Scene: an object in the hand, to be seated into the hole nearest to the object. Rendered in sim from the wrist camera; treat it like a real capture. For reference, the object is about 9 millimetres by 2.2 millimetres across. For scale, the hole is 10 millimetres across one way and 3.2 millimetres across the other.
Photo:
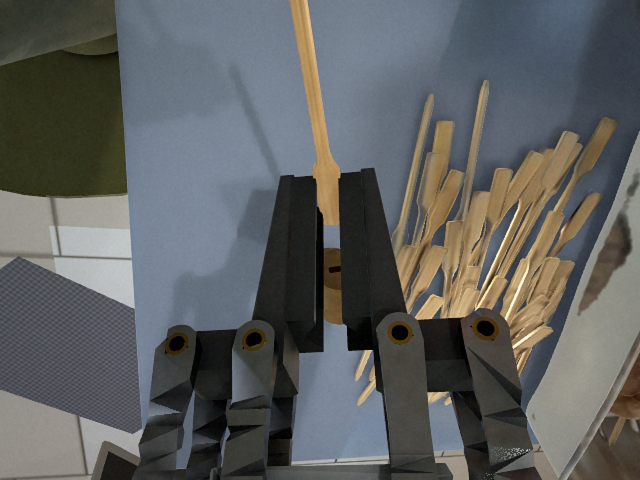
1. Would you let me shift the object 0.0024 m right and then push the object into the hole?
Not yet. Swing the object's tail end 6° right and 4° away from the camera, pivoting on its leading end. Turn it 17° counterclockwise, as seen from its tail end. Then make that move, and guide it straight in.
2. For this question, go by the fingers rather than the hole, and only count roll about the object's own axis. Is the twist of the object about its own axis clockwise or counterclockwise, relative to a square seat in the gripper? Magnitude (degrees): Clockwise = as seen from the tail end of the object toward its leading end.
clockwise, 7°
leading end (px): x=334, y=222
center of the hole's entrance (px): x=340, y=268
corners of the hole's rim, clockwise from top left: x=328, y=267, x=350, y=263, x=352, y=269, x=329, y=273
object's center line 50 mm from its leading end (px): x=317, y=115
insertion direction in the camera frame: [0.02, 0.65, 0.76]
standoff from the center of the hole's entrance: 0.0293 m
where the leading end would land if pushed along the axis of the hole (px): x=334, y=269
